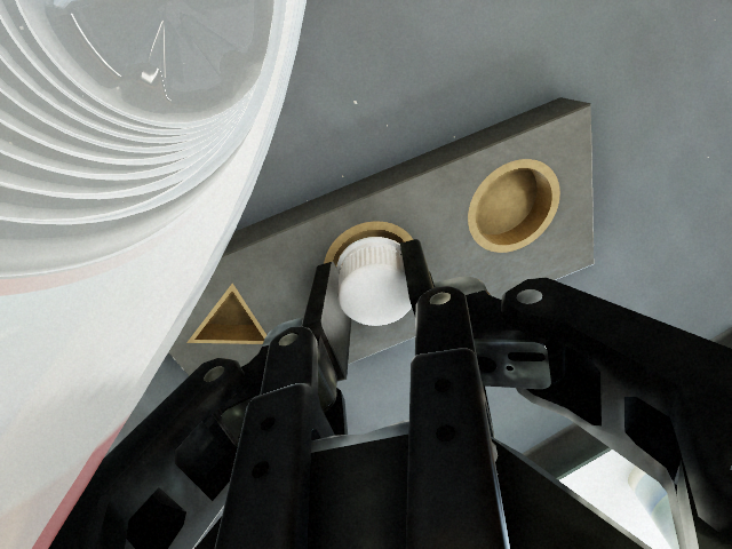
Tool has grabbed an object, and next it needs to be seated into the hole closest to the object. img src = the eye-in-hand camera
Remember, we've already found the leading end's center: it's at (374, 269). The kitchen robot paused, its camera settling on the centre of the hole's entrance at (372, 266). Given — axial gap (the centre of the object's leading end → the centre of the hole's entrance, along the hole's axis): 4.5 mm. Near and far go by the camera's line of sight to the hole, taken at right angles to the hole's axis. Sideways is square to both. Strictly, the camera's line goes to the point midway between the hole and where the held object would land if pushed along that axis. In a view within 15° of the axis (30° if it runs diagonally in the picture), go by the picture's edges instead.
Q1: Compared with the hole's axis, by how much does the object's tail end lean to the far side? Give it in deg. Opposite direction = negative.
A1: 2
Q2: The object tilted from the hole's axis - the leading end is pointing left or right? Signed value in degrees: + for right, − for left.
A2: 11
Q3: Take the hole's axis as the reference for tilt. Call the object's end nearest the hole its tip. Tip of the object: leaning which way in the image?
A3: Right
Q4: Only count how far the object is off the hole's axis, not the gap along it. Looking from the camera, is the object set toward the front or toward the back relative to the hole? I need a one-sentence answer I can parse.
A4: It is set toward the front.
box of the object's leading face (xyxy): [336, 236, 412, 298]
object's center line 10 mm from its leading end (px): (376, 286)
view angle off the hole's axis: 32°
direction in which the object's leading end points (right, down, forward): [-0.03, -0.59, 0.81]
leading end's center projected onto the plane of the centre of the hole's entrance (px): (372, 263)
